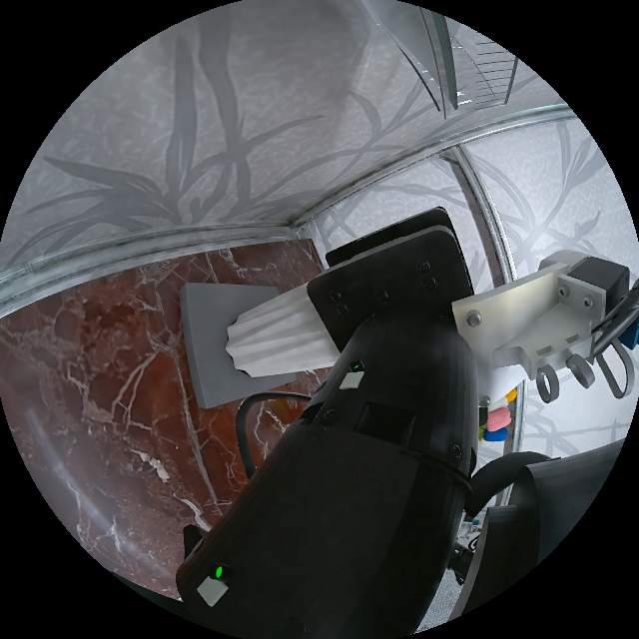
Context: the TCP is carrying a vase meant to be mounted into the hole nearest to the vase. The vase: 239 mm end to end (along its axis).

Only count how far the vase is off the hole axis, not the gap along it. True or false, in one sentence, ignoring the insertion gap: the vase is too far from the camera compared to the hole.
False, it is not too far from the camera.
